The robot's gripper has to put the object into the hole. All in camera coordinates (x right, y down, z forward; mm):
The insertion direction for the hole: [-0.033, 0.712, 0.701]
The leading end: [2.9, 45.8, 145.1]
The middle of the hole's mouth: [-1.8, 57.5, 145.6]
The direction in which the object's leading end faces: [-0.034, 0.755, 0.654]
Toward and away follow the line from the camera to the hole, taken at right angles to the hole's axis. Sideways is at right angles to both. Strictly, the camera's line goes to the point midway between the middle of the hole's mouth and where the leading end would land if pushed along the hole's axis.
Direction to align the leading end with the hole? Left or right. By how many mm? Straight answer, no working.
left, 3.9 mm

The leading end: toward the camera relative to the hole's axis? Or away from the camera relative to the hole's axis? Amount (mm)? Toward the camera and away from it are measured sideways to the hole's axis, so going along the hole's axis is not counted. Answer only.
away, 8.2 mm

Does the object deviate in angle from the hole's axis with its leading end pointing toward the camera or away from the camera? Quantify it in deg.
toward, 4°
